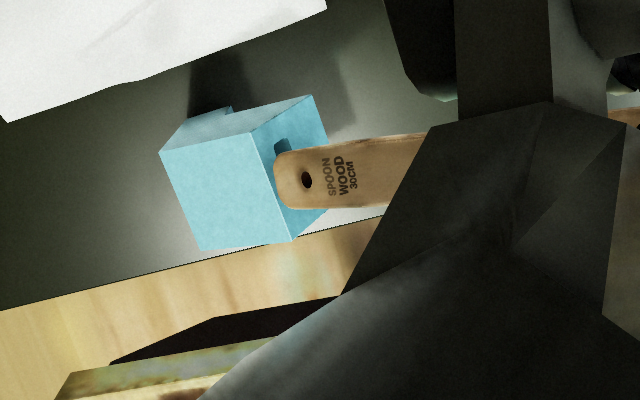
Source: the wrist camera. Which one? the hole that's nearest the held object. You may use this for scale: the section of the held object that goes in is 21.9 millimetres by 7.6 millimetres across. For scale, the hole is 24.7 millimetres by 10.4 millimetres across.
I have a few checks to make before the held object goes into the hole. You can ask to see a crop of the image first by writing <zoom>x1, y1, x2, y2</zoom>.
<zoom>190, 0, 510, 320</zoom>
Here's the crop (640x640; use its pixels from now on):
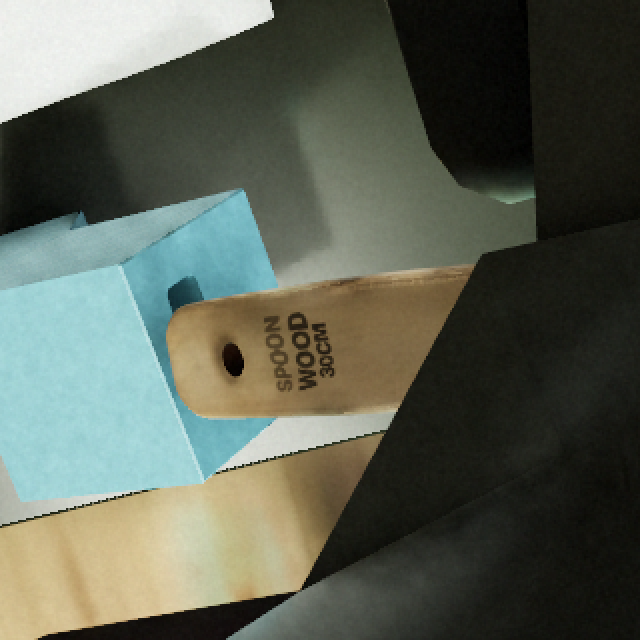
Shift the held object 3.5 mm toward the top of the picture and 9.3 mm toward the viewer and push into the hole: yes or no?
No. That move goes the wrong way. Swing the held object's rear end 17.5° away from the viewer, pivoting on its leading end. Roll it 13.6° anticlockwise, as seen from its rear end. Move the held object 3.5 mm toward the top of the picture and 9.3 mm away from the viewer. Then guide it straight in.
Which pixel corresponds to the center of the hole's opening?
(201, 339)
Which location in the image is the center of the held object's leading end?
(182, 361)
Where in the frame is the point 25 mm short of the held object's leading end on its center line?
(261, 353)
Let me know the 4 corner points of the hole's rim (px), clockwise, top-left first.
(164, 290), (193, 271), (236, 386), (209, 408)
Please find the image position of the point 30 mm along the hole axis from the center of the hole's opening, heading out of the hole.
(328, 317)
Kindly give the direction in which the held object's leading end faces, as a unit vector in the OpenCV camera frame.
[-0.59, 0.03, 0.81]
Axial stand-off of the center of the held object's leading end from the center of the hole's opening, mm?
2.1 mm
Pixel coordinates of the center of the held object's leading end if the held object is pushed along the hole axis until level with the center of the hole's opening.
(174, 363)
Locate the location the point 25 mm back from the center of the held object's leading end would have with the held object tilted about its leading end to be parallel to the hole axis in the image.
(290, 343)
